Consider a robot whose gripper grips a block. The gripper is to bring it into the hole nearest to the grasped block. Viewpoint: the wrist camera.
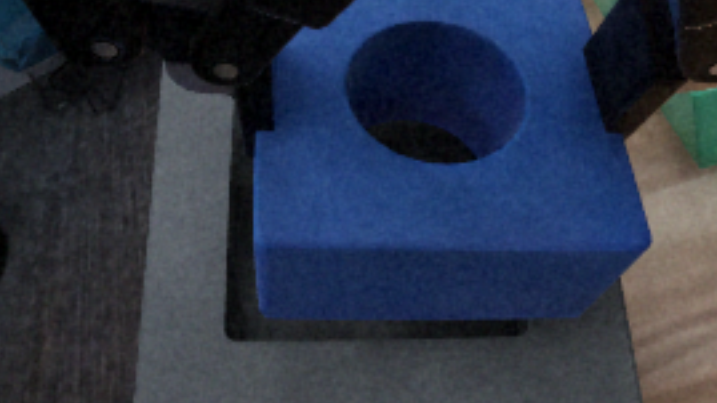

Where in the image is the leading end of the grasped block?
(408, 181)
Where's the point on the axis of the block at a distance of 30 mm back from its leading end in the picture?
(428, 110)
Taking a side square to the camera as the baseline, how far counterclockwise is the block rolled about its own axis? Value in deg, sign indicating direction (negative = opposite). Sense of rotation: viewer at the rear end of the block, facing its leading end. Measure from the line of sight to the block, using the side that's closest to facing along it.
17.8
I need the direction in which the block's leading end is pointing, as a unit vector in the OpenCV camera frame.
[-0.01, 0.51, 0.86]
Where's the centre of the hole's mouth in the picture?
(368, 198)
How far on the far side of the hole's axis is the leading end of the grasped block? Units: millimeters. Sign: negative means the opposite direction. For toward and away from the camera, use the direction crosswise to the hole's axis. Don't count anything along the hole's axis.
1.8
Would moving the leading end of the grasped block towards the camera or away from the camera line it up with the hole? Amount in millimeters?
towards, 1.8 mm
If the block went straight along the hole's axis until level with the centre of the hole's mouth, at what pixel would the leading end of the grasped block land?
(405, 196)
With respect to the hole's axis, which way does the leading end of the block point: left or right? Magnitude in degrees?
left, 3.2°
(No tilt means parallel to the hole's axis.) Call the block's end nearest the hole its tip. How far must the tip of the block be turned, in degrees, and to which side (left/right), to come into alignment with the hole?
3.2 degrees, right
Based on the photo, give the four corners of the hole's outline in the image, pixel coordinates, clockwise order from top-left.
(233, 81), (496, 71), (530, 337), (223, 342)
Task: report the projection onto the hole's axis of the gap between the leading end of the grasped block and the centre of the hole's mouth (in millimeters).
10.1 mm
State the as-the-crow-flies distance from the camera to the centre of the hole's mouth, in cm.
19.1 cm
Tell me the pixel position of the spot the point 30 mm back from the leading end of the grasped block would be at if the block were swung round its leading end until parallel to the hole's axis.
(418, 127)
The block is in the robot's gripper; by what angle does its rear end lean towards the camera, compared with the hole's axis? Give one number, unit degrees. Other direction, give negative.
-9.2
